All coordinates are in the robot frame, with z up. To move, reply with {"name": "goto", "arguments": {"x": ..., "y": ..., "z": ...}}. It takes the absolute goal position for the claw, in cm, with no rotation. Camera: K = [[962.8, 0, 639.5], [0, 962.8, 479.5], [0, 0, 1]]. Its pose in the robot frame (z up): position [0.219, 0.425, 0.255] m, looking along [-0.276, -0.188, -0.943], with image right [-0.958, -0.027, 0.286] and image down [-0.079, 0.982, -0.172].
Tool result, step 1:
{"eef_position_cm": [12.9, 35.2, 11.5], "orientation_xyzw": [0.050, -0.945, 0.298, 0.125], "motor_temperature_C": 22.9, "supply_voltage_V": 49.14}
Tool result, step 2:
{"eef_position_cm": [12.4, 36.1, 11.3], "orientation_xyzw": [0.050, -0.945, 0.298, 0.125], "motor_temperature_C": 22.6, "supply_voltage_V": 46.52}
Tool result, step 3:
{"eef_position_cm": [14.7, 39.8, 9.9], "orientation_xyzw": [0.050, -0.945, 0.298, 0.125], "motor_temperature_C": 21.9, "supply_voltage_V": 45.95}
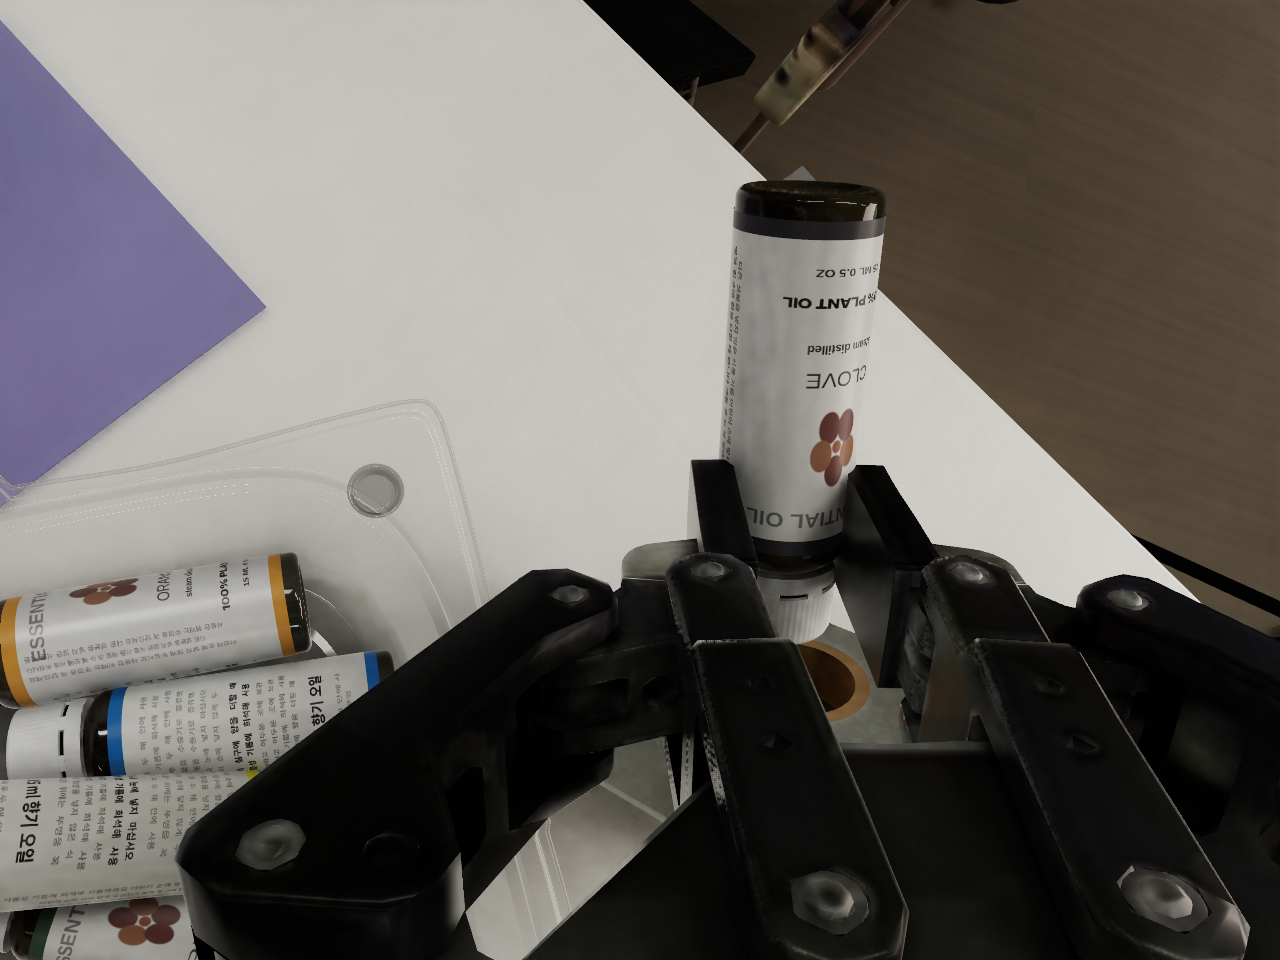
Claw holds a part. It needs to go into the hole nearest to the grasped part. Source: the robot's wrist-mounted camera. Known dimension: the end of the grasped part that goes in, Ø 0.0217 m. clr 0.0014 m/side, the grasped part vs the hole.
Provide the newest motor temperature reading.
21.9 C

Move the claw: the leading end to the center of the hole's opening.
{"name": "goto", "arguments": {"x": 13.6, "y": 40.9, "z": 8.5}}

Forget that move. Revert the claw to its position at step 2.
{"name": "goto", "arguments": {"x": 12.4, "y": 36.1, "z": 11.3}}
